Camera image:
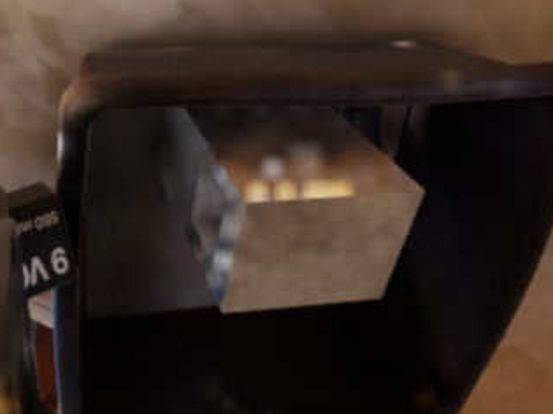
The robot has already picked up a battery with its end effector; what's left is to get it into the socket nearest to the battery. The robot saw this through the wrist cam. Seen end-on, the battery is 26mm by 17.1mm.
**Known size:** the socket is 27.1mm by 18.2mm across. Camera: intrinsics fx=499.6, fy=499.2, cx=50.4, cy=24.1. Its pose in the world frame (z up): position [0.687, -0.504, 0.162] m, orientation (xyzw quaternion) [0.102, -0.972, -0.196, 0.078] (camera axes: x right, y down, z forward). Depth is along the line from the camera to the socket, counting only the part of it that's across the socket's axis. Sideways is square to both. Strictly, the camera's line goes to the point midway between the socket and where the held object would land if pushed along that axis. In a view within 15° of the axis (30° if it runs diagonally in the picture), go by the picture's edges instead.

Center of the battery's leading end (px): (61, 227)
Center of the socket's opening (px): (207, 208)
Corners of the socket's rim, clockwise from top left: (202, 155), (227, 195), (212, 264), (191, 219)
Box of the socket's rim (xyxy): [191, 155, 227, 264]
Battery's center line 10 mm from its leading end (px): (30, 238)
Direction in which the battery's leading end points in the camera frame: [0.93, -0.22, 0.31]
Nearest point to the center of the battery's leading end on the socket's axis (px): (61, 218)
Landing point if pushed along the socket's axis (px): (206, 216)

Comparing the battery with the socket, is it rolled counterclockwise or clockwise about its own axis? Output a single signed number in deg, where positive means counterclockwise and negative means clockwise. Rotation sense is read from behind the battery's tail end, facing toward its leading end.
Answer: +24

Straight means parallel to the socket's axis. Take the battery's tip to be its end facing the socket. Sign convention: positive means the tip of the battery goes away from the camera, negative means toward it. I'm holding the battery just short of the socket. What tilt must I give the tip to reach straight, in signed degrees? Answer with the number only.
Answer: -7

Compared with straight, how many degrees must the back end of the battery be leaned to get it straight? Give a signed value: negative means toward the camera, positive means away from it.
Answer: +7°

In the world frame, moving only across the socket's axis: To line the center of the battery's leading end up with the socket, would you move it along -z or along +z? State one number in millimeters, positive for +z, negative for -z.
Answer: -1

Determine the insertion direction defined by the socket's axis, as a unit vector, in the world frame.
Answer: [-0.98, -0.21, 0.00]

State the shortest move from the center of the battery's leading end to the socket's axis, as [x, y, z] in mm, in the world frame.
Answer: [0.6, -2.6, -0.5]

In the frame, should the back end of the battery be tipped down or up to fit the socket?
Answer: up

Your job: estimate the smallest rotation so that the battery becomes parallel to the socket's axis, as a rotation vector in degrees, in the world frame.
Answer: [-3, 15, -6]

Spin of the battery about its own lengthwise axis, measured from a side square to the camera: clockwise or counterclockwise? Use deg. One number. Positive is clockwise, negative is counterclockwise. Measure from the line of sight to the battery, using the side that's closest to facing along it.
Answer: +24
